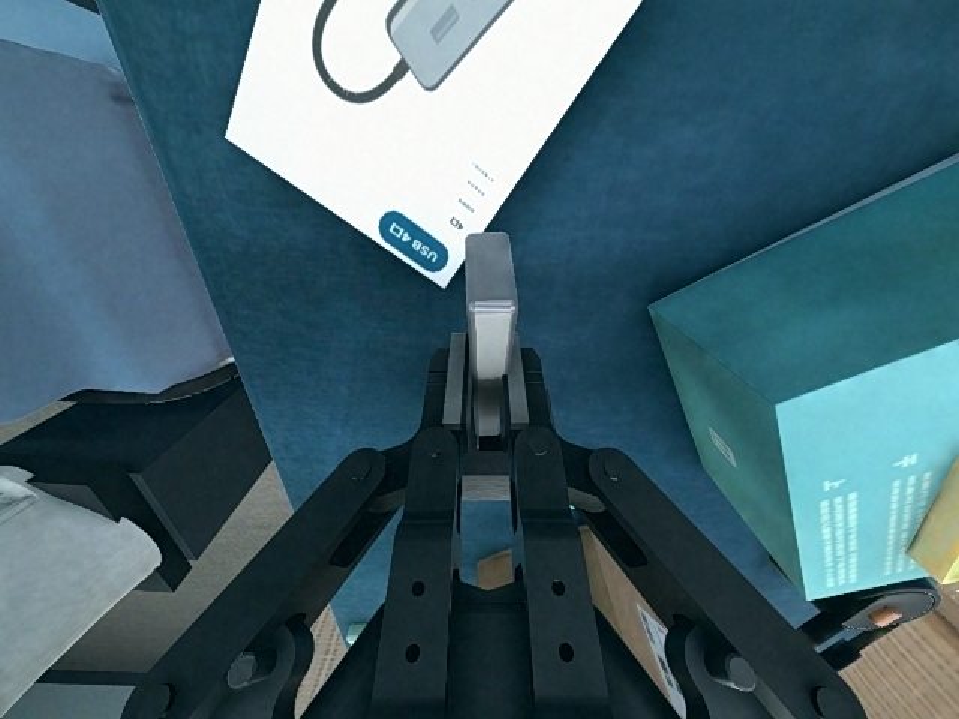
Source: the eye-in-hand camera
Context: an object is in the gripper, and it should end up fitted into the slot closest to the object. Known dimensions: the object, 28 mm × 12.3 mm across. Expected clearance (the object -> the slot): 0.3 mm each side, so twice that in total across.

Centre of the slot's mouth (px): (490, 424)
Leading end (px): (486, 410)
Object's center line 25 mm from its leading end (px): (487, 388)
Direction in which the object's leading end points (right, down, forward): [0.01, 0.52, 0.85]
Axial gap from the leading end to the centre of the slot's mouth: 3.3 mm
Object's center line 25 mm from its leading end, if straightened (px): (486, 379)
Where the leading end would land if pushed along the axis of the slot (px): (486, 413)
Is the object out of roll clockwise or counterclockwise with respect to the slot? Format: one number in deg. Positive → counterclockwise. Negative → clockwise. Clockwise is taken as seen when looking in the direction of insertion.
2
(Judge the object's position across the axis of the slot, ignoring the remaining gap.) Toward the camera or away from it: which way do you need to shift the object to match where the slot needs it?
Toward
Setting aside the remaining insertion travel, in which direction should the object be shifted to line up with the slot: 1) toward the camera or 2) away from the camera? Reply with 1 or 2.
1
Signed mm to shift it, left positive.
-1.9 mm
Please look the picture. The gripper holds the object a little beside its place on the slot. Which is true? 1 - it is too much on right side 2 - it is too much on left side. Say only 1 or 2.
2
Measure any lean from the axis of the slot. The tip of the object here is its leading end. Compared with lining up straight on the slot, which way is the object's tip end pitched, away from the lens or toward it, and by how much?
Away from the lens, 11°
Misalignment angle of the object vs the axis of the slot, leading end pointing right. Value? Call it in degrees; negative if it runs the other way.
-1
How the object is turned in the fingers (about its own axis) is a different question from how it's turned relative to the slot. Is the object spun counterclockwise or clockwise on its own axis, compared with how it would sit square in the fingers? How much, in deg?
Counterclockwise, 2 degrees
